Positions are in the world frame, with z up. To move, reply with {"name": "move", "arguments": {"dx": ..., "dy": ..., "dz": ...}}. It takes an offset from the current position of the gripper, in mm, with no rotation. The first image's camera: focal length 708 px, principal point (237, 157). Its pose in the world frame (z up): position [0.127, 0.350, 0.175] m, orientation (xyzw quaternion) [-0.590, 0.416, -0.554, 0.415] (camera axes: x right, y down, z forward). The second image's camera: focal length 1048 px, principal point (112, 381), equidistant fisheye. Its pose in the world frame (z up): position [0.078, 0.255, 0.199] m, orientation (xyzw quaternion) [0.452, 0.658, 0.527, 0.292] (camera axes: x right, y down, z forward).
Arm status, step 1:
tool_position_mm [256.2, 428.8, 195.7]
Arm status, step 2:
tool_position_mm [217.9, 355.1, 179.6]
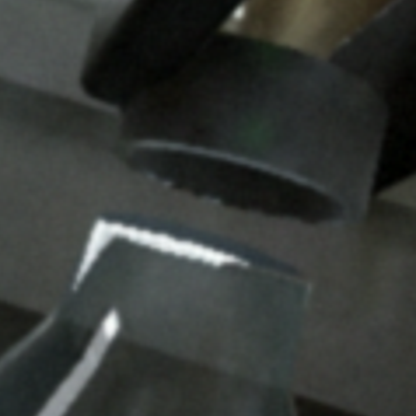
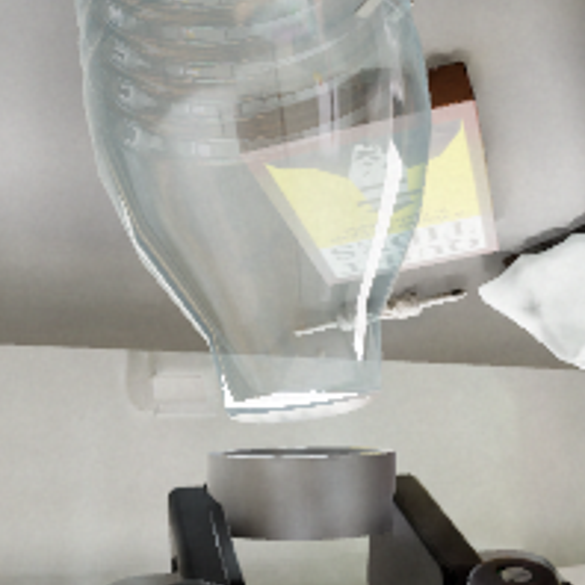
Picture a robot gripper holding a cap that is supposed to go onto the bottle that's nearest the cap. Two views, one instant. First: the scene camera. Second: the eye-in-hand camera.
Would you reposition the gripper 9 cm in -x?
{"name": "move", "arguments": {"dx": -90.0, "dy": 0.0, "dz": 0.0}}
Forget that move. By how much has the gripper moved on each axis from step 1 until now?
[-38.3, -73.7, -16.1]
